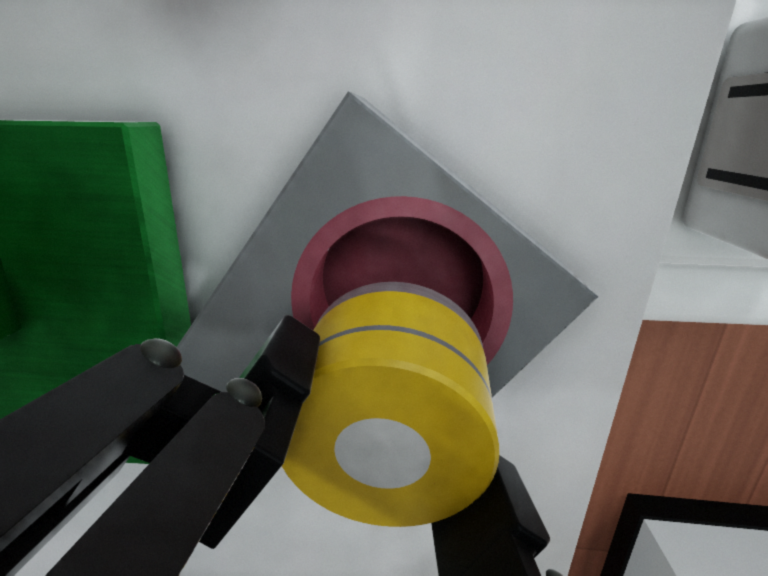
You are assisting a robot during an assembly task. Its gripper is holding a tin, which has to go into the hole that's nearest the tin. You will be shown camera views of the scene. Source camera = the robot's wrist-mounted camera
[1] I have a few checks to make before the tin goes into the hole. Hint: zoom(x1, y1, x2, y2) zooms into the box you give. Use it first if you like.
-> zoom(160, 196, 540, 576)
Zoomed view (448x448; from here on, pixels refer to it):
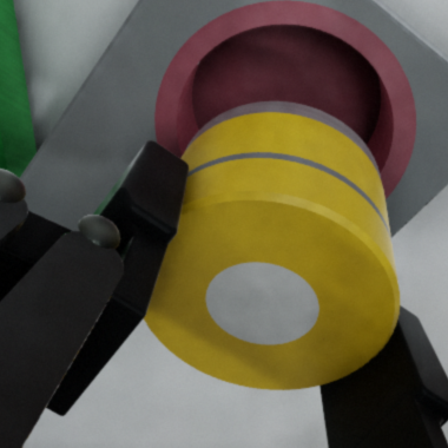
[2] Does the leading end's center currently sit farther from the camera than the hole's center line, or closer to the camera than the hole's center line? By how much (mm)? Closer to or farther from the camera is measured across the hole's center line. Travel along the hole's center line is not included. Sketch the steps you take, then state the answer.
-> Leading end at (278, 191), hole at (283, 131)
Gap along the axis ≈ 7.6 mm
Pushed straight in, it lands at (279, 172)
Its miss has a component of 40.6 px farther from the camera
Scale that way ≈ 4.61 px/mm
Offset = 40.6 / 4.61 = 8.8 mm
Answer: 8.8 mm farther
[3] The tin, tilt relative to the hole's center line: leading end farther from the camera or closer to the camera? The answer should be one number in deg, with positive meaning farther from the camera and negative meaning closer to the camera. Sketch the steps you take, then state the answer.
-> If it were straight, the tin would be seen about 30° from end-on
It's seen about 36° from end-on
Its tail end leans 36 - 30 = 6° farther from the camera, so its leading end points closer to the camera
Answer: -6
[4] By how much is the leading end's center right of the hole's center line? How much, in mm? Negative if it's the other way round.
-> -0.2
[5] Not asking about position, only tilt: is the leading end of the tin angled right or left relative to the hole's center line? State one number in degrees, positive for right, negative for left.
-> 3
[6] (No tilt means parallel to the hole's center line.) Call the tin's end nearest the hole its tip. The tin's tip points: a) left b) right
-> b
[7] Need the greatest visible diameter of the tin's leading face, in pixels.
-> 203
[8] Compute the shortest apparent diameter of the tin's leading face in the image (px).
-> 165
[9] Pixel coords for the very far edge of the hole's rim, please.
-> (277, 224)
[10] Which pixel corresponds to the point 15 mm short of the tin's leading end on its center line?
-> (270, 246)
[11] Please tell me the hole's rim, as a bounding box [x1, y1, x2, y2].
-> [176, 24, 393, 223]
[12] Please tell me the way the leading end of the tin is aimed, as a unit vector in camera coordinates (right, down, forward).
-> [0.11, -0.45, 0.88]
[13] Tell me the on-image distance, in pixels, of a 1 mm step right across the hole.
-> 5.2
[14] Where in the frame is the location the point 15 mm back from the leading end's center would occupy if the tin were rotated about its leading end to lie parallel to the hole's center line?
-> (275, 238)
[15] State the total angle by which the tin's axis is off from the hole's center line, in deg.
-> 7
